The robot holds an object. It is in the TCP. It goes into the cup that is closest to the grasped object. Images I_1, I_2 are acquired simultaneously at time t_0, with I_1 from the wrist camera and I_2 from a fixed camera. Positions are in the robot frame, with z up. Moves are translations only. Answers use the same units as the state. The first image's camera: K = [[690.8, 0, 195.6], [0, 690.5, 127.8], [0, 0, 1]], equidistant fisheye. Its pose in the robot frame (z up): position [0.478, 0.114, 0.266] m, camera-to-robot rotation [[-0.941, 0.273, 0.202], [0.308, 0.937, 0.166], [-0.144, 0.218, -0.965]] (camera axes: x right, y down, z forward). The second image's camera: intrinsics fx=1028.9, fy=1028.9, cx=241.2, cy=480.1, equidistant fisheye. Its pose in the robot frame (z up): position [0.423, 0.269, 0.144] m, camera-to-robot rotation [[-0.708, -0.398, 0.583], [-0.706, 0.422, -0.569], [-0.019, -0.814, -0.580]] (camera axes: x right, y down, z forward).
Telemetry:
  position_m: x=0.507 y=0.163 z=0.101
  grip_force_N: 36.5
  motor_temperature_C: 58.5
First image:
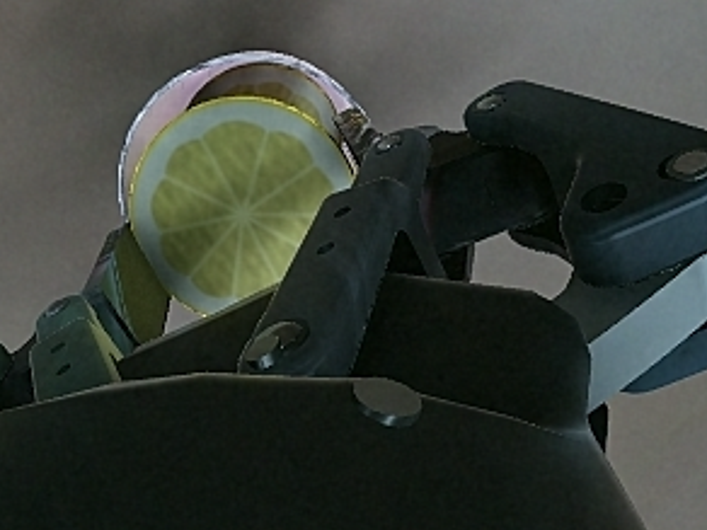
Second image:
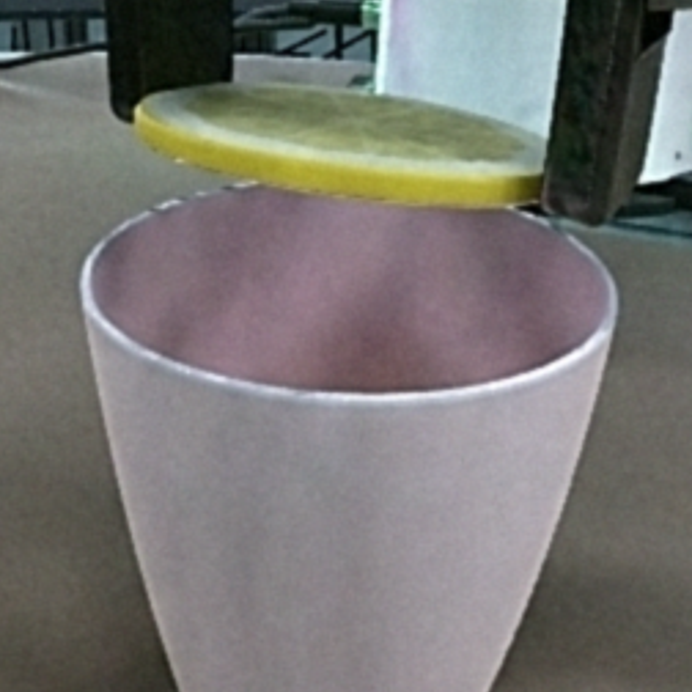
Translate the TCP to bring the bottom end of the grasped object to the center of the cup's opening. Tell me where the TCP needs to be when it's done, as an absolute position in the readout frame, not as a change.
x=0.506 y=0.163 z=0.084

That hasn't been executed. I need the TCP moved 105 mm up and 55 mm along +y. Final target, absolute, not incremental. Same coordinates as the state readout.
x=0.507 y=0.218 z=0.206
